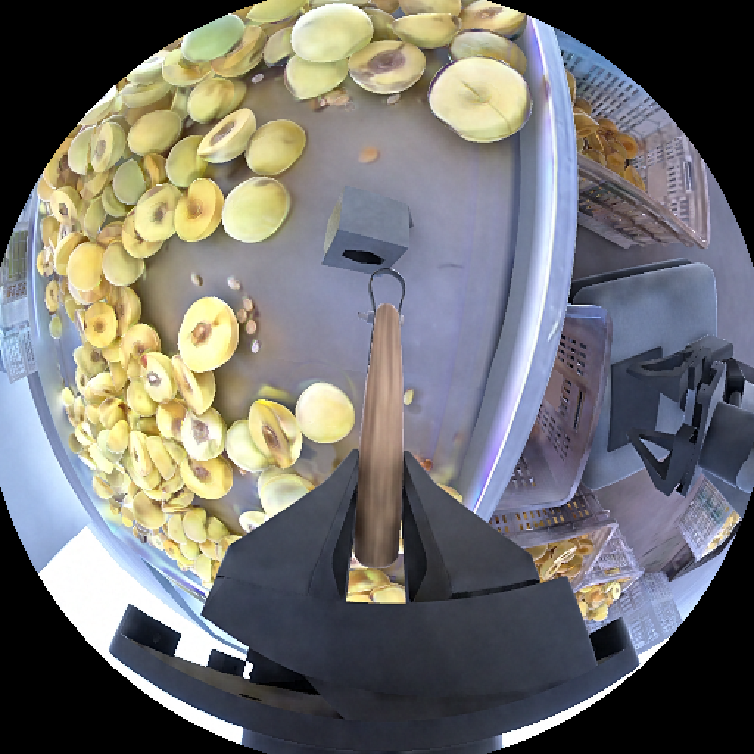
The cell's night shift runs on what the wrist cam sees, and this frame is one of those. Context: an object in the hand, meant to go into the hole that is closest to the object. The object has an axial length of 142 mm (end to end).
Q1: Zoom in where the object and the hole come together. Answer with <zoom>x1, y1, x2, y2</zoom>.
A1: <zoom>290, 210, 470, 390</zoom>
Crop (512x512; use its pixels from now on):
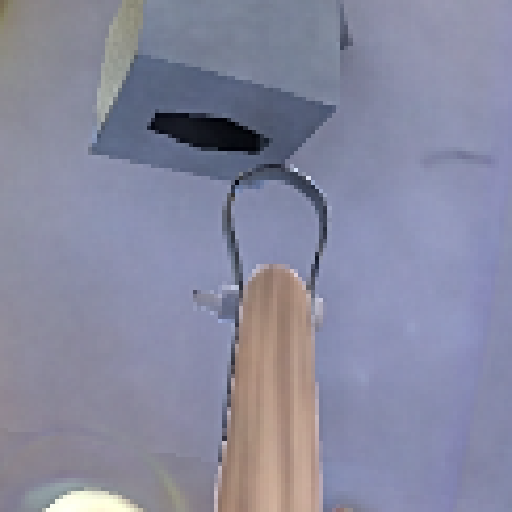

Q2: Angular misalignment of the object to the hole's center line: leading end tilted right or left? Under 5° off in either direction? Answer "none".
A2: none

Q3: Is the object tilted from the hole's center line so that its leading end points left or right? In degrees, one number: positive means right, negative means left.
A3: 1

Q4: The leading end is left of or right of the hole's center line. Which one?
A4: right

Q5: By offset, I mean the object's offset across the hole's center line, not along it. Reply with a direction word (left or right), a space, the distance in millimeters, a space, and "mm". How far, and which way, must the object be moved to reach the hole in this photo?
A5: left 13.2 mm

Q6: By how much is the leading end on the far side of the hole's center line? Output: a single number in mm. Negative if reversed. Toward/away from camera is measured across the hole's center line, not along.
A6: -0.4

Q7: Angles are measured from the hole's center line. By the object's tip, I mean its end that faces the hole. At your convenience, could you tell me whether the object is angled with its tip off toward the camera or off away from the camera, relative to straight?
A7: Away

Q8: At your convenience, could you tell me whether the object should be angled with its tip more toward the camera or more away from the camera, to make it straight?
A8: Toward
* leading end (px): x=278, y=170
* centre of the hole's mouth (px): x=209, y=133
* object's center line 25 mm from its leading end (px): x=274, y=283
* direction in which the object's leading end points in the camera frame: [0.04, -0.96, 0.27]

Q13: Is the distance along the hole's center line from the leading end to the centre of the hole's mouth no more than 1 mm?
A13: no
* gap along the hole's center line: 8.2 mm
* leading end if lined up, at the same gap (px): x=207, y=168
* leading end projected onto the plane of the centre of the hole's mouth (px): x=278, y=134
